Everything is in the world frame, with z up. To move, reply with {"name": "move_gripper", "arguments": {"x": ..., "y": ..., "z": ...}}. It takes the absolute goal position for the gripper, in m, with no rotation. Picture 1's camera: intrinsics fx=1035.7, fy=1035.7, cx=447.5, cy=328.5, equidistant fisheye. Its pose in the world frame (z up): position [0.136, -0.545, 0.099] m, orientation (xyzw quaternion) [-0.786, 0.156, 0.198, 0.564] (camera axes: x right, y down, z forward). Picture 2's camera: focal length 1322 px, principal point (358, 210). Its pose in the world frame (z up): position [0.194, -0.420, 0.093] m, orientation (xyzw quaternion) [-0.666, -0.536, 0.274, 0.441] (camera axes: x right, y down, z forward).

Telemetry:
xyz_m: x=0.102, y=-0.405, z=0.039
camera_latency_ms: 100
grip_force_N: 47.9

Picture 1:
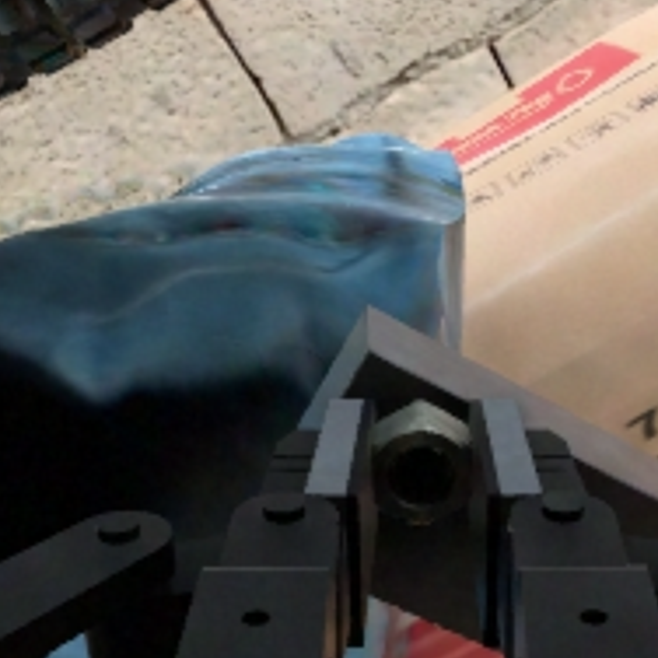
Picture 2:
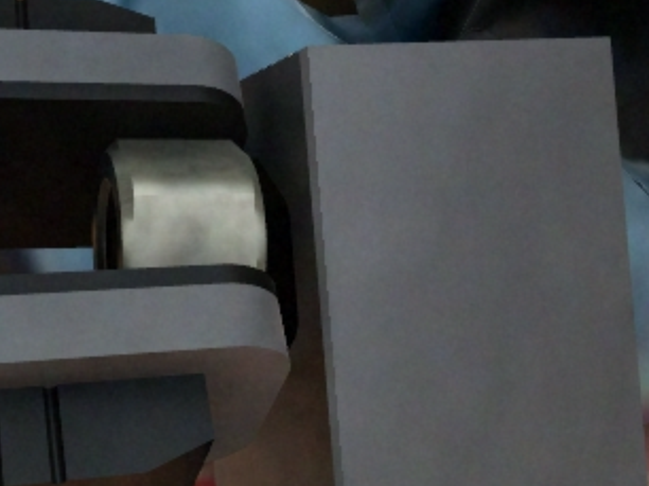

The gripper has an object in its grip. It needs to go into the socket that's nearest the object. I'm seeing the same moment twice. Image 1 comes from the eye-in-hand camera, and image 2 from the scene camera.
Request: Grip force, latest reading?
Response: 47.9 N
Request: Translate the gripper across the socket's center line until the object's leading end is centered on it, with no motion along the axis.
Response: {"name": "move_gripper", "arguments": {"x": 0.099, "y": -0.405, "z": 0.034}}
